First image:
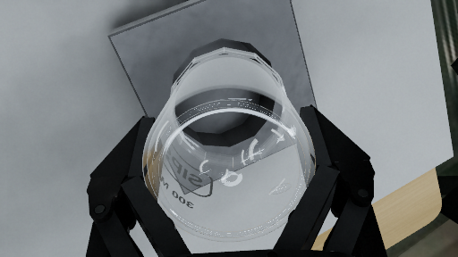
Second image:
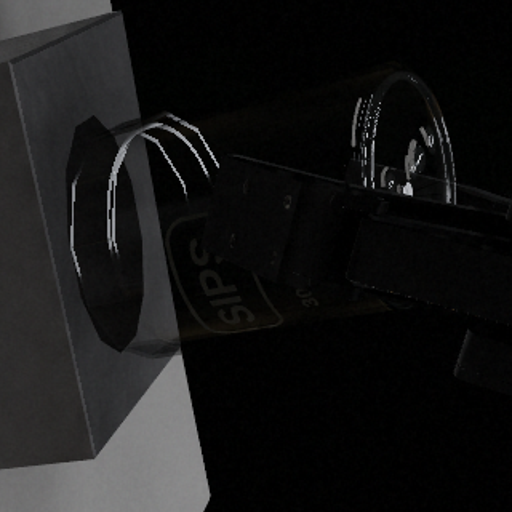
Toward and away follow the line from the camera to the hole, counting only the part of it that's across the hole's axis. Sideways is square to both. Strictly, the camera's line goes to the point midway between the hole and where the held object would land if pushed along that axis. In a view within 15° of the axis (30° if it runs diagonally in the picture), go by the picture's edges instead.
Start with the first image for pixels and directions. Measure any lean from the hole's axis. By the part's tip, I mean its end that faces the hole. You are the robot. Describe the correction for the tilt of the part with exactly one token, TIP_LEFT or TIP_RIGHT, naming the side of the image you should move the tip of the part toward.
TIP_LEFT
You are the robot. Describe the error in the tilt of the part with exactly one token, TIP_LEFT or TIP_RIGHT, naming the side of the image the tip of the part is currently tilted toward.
TIP_RIGHT
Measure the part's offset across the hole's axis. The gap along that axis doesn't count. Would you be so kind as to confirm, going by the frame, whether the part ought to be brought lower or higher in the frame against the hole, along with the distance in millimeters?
Higher, 4.0 mm
